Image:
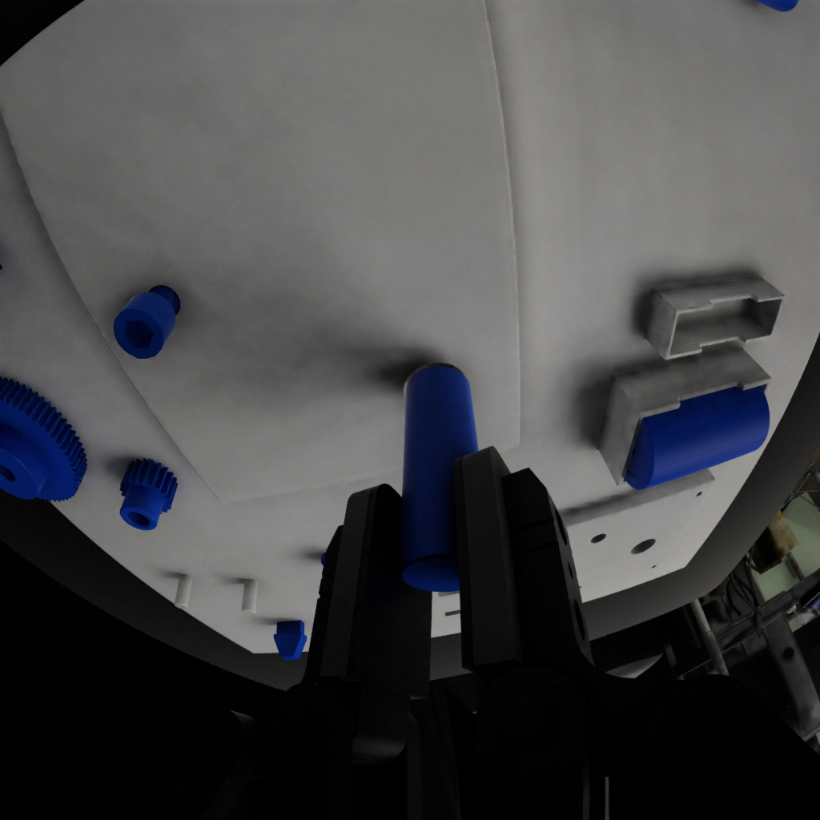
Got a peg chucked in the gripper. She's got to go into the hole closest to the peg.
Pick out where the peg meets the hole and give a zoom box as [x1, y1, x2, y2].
[320, 290, 640, 610]
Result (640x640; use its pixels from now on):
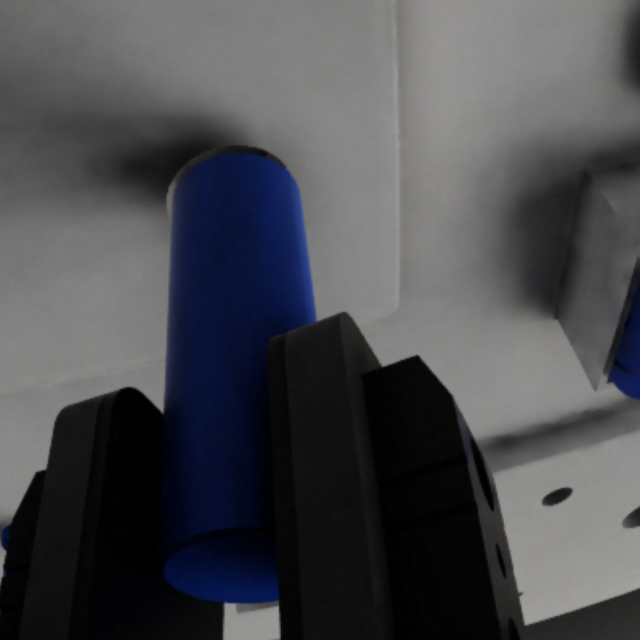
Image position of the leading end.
(236, 201)
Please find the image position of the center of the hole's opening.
(230, 197)
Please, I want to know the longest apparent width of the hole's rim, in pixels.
125 px
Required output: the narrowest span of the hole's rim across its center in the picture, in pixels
96 px
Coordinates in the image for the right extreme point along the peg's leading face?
(300, 191)
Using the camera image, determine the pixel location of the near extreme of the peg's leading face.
(224, 151)
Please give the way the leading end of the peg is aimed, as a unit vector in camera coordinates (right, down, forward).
[0.02, -0.69, 0.73]
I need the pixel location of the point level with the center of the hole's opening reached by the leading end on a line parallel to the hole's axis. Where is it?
(229, 173)
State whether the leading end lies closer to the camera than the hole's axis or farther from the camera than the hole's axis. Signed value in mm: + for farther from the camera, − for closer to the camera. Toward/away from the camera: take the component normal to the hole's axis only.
-4.1
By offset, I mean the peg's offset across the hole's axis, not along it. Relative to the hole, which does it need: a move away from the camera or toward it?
away
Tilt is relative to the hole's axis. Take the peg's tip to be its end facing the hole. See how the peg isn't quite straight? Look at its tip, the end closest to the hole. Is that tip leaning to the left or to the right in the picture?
Right
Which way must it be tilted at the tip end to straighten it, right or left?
left
